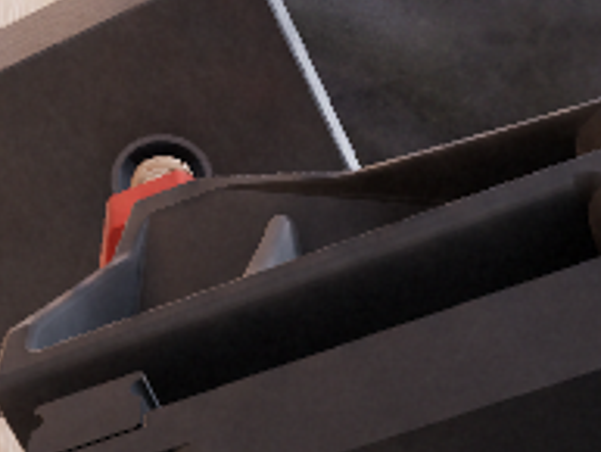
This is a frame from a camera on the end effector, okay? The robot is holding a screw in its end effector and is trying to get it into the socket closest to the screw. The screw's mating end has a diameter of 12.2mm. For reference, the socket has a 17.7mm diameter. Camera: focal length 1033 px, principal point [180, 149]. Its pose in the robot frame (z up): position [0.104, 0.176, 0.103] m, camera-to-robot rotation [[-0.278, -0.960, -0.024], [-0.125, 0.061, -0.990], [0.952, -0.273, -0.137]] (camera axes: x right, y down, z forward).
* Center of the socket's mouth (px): [162, 180]
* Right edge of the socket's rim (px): [205, 181]
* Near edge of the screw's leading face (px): [162, 154]
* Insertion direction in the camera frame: [0.00, -0.45, 0.89]
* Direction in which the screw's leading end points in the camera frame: [-0.08, -0.40, 0.91]
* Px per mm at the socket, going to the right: 4.9
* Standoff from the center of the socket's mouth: 7 mm
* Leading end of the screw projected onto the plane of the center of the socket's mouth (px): [162, 166]

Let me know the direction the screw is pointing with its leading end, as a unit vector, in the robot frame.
[0.38, -0.92, -0.09]

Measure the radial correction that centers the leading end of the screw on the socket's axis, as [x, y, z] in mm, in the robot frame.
[-2.8, -1.3, -1.1]

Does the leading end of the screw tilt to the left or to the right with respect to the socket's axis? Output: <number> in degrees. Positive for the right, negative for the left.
-4

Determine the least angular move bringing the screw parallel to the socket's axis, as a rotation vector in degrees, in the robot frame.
[-5, -2, 2]

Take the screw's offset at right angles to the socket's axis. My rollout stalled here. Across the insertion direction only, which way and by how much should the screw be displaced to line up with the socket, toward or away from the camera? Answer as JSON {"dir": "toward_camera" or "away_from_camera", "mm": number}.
{"dir": "away_from_camera", "mm": 3}

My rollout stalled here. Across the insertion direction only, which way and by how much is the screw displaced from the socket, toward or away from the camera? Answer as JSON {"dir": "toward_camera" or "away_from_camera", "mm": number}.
{"dir": "toward_camera", "mm": 3}

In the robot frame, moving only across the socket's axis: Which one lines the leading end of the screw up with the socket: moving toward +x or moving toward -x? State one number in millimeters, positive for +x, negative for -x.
-3

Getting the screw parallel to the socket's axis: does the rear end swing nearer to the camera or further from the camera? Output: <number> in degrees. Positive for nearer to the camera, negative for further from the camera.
-3

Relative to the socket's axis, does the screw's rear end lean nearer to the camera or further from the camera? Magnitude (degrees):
3 deg nearer
